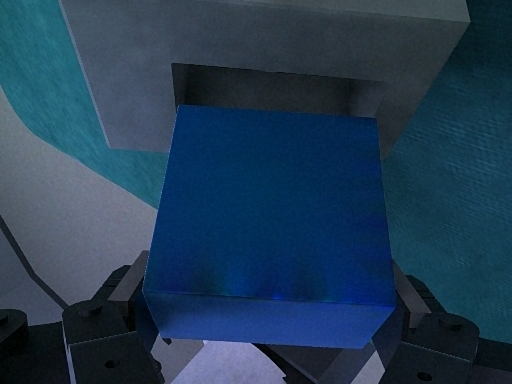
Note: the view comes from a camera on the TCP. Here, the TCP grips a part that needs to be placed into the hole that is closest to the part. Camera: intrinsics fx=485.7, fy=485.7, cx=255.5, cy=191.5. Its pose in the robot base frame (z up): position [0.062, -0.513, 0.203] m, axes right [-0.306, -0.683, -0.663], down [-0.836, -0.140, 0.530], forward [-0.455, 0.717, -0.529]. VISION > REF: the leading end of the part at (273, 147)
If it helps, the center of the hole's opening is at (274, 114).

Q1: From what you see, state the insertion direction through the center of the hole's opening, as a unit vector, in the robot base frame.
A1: [0.52, 0.43, -0.74]
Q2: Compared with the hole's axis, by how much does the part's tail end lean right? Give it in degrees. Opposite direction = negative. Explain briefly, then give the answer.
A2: Leading end at (273, 147)
50 mm back along its center line: (269, 281)
If it were straight, that would be at (270, 288)
The difference has a component of 0.6 px left
At about 3.37 px/mm, that's 0.6 / 3.37 = 0.2 mm
Its tail end leans asin(0.2 / 50) = 0° that way
Final answer: 0
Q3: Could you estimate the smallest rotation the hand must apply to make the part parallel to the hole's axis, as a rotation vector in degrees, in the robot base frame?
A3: [-2, -5, -4]
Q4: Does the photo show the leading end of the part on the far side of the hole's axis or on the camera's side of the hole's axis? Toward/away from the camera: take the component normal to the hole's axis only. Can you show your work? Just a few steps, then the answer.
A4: Leading end at (273, 147), hole at (274, 114)
Gap along the axis ≈ 10.0 mm
Pushed straight in, it lands at (274, 124)
Its miss has a component of 10.3 px away from the camera
Scale that way ≈ 1.68 px/mm
Offset = 10.3 / 1.68 = 6.1 mm
Final answer: Far side
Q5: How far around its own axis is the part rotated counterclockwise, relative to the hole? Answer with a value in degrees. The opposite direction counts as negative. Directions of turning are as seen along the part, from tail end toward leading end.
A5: +2
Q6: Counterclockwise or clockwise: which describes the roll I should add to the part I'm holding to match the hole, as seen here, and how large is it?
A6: Clockwise, 2°.
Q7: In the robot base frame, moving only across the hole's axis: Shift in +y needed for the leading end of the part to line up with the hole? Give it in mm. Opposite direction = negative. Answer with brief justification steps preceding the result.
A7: Move right ≈ -0.1 mm, along [-0.31, -0.71, -0.63]
Move away from the camera ≈ -6.1 mm, along [-0.79, 0.56, -0.24]
y: -0.1 × -0.71 + -6.1 × 0.56 = -3.3 mm
Final answer: -3.3
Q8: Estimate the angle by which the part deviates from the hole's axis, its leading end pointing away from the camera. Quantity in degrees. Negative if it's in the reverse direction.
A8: +6
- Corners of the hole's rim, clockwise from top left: (170, 62), (391, 81), (354, 154), (178, 140)
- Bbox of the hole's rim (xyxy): [170, 62, 391, 154]
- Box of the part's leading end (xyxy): [178, 103, 378, 184]
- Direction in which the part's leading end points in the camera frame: [0.04, -0.83, 0.55]
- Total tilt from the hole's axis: 6 deg
